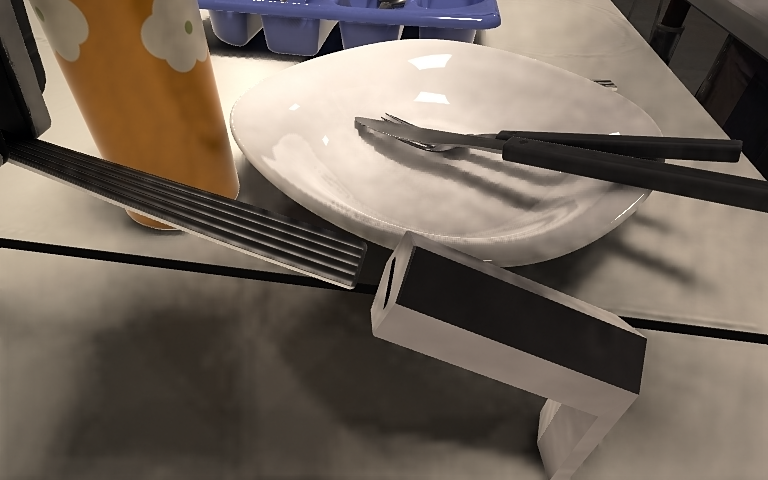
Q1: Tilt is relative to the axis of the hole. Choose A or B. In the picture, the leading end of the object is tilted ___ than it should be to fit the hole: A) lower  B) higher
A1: B

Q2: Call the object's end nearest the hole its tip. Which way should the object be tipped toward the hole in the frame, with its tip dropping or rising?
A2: dropping

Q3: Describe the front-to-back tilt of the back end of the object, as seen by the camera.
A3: Leaning away from the camera

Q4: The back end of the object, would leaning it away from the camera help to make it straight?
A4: No

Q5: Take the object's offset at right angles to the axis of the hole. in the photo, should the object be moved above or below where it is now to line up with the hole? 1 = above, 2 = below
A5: 2

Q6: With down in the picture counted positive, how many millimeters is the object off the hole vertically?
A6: -0.9 mm

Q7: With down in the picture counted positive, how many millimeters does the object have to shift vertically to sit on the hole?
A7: 0.9 mm
